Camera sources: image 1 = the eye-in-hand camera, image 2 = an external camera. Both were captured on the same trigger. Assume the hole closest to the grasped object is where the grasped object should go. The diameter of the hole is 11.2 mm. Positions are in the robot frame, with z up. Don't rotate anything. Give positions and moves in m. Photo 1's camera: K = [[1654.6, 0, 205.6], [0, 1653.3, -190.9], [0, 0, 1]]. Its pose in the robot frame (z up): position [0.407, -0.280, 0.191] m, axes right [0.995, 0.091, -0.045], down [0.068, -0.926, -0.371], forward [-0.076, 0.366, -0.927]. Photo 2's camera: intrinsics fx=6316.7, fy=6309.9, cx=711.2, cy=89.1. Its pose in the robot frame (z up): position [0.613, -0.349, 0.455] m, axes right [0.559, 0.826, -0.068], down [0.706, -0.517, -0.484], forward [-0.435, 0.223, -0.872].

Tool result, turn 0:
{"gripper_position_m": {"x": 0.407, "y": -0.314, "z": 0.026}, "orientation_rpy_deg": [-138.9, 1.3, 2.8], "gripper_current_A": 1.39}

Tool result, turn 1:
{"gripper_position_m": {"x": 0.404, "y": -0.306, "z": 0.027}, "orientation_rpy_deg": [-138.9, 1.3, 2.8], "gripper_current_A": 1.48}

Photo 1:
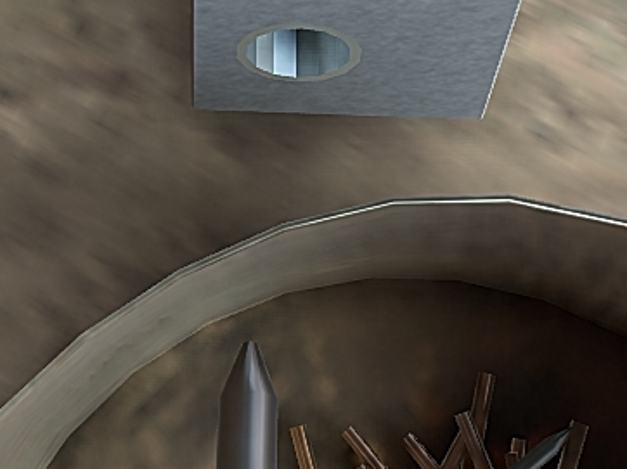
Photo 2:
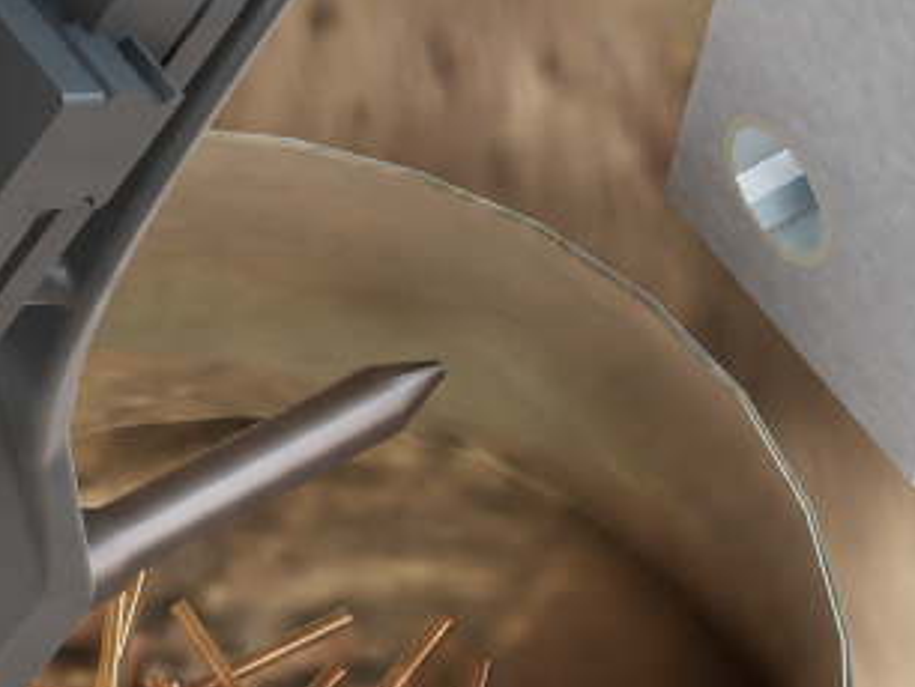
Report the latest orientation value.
[-138.9, 1.3, 2.8]
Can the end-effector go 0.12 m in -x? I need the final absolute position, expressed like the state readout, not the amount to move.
{"x": 0.284, "y": -0.306, "z": 0.027}
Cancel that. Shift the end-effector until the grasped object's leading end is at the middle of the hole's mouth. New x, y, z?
{"x": 0.407, "y": -0.276, "z": 0.027}
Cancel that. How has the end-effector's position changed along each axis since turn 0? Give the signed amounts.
{"x": -0.003, "y": 0.008, "z": 0.001}
